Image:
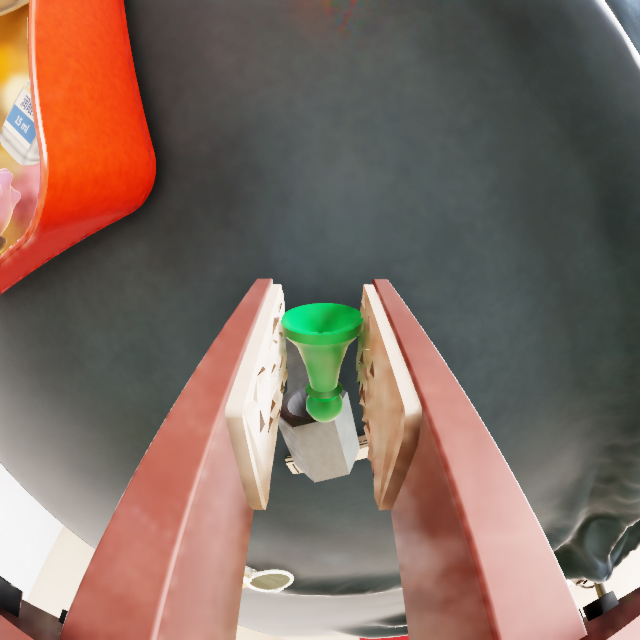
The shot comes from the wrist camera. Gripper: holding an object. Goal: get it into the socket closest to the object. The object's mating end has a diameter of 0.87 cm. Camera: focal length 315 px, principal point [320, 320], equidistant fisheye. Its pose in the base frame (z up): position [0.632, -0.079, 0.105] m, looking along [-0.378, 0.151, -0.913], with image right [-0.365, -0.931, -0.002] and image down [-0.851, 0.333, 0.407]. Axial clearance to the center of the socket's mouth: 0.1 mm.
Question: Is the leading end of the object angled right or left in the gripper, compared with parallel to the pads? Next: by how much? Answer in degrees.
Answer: Right, 2 degrees

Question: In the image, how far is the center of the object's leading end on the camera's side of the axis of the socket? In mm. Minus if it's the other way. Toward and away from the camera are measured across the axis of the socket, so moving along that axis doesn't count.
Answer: 8.1

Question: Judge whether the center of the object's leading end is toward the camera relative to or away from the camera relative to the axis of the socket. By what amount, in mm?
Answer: Toward, 8.1 mm

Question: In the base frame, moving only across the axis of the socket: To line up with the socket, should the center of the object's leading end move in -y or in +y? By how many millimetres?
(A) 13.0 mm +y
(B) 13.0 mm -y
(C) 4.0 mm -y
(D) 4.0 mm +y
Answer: D

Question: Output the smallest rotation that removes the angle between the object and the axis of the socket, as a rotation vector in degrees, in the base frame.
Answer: [0, -1, 11]

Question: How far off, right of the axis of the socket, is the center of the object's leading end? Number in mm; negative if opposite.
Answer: 2.5

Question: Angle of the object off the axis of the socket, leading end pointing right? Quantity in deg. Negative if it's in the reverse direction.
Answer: -11

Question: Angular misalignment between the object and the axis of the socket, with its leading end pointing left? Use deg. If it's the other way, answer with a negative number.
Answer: 11
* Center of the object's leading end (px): [324, 417]
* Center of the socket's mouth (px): [309, 401]
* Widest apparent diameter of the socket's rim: 46 px
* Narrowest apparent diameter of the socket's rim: 27 px
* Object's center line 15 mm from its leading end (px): [323, 364]
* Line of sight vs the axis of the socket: 53 degrees
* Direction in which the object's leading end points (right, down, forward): [0.03, 0.92, 0.39]
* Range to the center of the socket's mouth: 8.4 cm
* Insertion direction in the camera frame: [0.22, 0.89, 0.40]
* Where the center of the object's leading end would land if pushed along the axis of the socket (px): [324, 417]
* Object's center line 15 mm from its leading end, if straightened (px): [310, 367]
